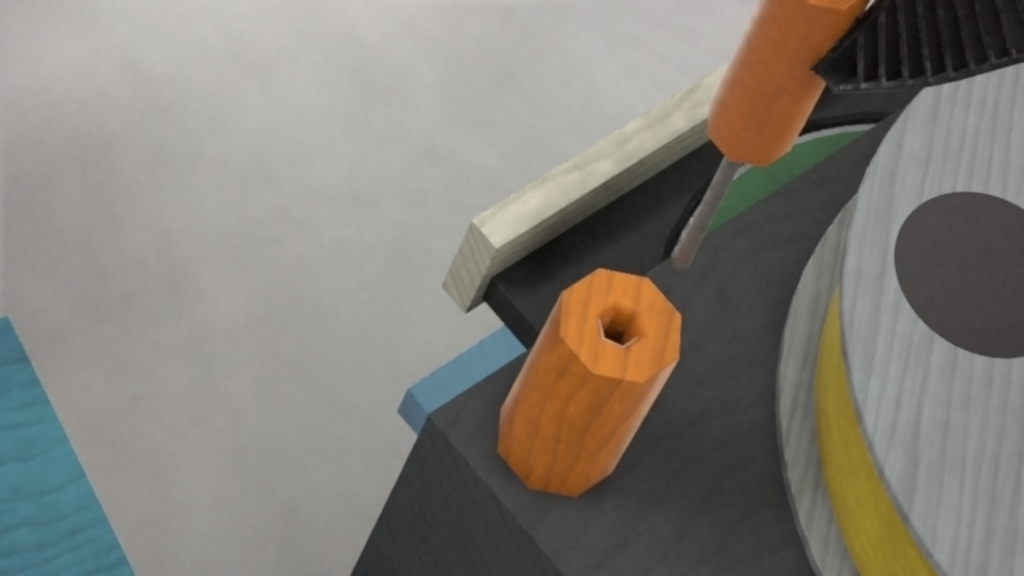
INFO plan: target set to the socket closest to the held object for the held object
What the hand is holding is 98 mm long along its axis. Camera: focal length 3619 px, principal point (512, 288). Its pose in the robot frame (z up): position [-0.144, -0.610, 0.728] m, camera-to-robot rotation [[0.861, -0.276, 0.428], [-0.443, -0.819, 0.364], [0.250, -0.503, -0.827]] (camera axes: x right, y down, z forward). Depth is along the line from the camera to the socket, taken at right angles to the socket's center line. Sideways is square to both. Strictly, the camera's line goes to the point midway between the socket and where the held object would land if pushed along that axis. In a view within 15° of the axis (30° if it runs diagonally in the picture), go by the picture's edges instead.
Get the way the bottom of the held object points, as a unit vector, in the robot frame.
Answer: [0.08, 0.03, -1.00]
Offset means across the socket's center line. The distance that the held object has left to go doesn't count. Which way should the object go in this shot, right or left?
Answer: It should go left.
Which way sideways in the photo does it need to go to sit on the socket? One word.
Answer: left
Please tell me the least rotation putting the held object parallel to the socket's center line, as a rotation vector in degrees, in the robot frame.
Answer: [-2, 5, 0]
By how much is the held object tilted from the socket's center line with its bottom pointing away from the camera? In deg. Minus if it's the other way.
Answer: 5
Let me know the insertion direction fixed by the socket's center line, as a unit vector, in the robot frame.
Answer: [0.00, 0.00, -1.00]
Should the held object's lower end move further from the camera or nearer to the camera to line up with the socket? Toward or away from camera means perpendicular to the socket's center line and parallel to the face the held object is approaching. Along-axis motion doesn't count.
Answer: nearer
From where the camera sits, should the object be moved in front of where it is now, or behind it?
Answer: in front
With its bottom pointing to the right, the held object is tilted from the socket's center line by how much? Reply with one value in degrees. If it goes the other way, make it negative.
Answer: 1
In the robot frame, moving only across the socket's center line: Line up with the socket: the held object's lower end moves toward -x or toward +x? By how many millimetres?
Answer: 8 mm -x
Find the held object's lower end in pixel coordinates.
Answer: (679, 264)
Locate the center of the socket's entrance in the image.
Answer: (620, 324)
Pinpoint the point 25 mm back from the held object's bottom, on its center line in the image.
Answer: (714, 197)
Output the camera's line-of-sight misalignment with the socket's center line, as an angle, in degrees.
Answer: 34
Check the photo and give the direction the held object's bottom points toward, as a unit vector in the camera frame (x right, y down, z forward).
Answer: [-0.19, 0.45, 0.87]
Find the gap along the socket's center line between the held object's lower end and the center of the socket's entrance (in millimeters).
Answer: 15
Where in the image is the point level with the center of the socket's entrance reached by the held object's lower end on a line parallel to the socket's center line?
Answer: (655, 306)
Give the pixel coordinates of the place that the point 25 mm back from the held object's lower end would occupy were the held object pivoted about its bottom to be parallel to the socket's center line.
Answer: (722, 189)
